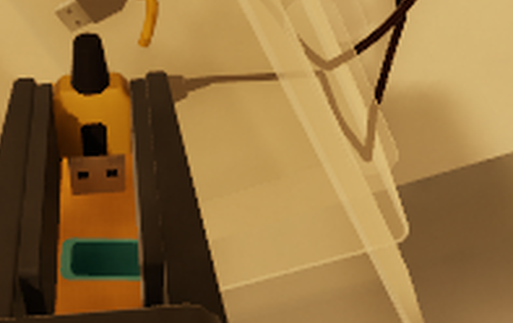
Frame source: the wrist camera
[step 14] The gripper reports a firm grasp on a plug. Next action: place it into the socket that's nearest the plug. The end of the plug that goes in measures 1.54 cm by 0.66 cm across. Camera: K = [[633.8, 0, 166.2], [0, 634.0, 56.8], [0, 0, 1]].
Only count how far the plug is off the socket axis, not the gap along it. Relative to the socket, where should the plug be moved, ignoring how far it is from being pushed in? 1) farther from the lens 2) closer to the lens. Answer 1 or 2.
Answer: 2

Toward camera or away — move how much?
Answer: 6.2 mm toward the camera.

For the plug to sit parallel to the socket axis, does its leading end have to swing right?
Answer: No

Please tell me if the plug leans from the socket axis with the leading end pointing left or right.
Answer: Right
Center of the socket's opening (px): (110, 258)
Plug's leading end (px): (98, 186)
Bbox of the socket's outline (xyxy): [70, 241, 151, 276]
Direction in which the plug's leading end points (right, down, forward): [-0.01, 0.81, 0.59]
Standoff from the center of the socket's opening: 16.2 mm
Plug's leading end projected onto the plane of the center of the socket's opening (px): (94, 235)
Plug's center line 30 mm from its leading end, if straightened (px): (108, 76)
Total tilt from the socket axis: 6.7°
